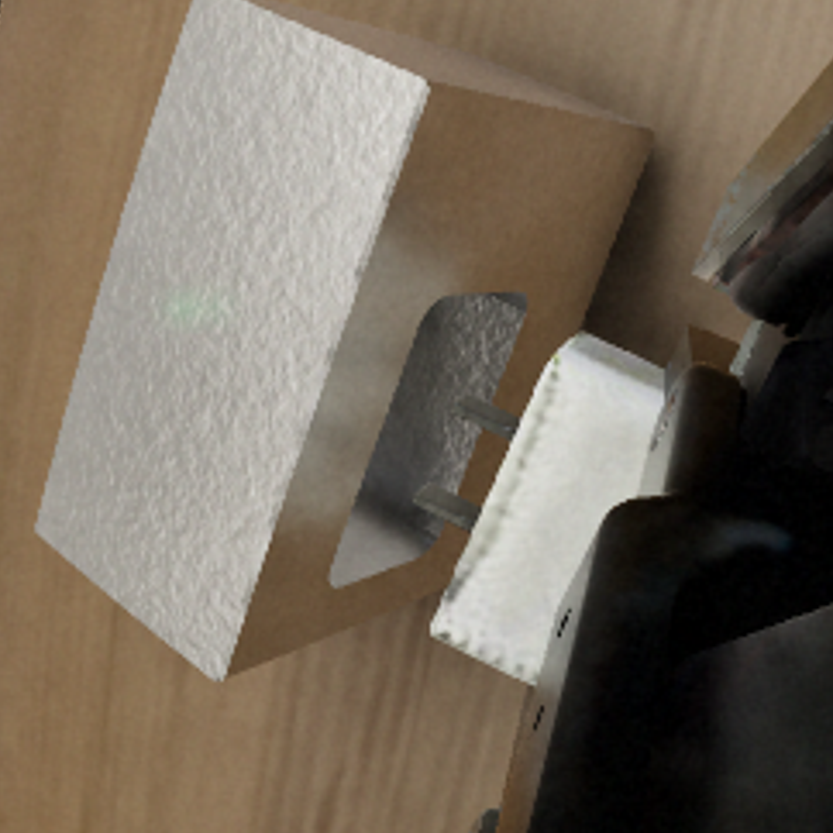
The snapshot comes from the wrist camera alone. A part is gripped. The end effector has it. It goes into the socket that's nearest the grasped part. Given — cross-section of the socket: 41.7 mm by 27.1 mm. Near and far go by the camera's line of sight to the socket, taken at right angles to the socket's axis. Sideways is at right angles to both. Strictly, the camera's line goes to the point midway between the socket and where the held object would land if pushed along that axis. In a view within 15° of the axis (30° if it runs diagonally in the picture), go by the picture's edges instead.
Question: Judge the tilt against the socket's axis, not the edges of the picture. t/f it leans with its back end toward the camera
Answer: false
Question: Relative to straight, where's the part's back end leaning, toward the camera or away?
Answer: It's leaning away from the camera.
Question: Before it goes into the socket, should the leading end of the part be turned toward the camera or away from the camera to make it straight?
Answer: away
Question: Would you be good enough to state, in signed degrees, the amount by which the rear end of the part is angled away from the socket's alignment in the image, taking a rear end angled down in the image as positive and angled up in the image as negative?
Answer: -4°
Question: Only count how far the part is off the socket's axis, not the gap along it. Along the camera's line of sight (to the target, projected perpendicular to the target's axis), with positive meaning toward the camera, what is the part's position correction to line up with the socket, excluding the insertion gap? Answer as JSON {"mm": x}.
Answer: {"mm": -9.9}
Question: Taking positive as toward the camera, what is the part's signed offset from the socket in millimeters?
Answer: +9.9 mm
